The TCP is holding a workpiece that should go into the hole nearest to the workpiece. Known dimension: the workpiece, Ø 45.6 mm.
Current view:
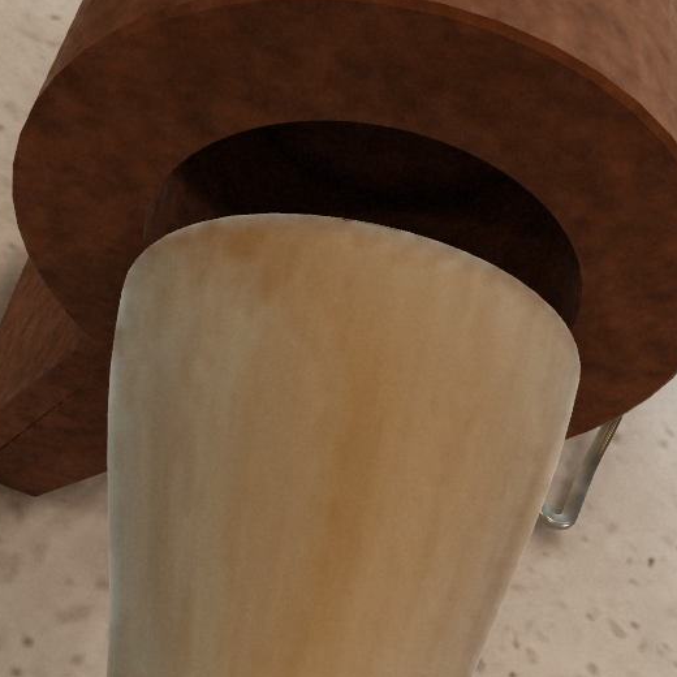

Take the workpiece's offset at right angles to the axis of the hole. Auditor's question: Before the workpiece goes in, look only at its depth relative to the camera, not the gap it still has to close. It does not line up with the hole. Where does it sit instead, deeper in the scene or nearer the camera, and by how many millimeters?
Nearer the camera, 3.7 mm
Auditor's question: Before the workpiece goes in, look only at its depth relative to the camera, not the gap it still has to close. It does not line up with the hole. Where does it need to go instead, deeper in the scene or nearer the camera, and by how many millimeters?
Deeper in the scene, 3.7 mm
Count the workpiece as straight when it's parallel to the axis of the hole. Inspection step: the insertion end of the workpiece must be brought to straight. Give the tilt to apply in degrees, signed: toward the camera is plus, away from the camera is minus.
-12°
